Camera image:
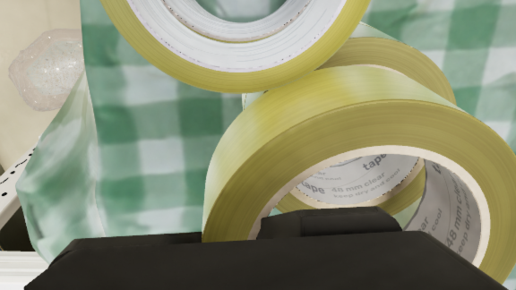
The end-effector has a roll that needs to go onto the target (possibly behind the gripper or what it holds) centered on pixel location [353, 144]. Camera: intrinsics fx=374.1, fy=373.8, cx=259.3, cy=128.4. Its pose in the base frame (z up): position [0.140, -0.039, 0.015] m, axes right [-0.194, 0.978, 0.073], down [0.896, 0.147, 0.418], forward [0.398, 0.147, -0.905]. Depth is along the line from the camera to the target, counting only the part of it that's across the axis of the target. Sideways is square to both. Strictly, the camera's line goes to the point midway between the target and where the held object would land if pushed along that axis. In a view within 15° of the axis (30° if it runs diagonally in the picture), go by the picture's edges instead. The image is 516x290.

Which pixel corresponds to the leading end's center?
[336, 193]

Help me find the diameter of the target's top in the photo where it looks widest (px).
219 px

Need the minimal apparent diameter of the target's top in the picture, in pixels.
184 px

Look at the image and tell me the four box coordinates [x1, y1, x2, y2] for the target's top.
[247, 36, 458, 229]

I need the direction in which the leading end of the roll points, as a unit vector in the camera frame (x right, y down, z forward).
[-0.09, -0.40, 0.91]

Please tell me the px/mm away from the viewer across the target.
1.7

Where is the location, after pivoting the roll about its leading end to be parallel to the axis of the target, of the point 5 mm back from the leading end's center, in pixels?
[339, 199]

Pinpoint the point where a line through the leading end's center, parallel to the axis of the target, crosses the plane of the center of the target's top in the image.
[320, 156]

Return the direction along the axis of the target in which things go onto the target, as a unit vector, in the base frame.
[0.00, 0.00, -1.00]

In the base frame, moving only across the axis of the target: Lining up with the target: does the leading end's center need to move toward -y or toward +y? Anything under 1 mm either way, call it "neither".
+y

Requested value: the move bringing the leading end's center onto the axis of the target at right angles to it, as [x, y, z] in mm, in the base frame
[-9.5, 15.5, 0.0]

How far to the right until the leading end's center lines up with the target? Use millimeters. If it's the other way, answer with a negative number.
17.9

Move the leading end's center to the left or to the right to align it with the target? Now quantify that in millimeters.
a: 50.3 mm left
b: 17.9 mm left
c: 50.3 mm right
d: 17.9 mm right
d

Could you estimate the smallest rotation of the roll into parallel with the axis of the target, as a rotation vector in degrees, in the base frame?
[1, 1, 0]
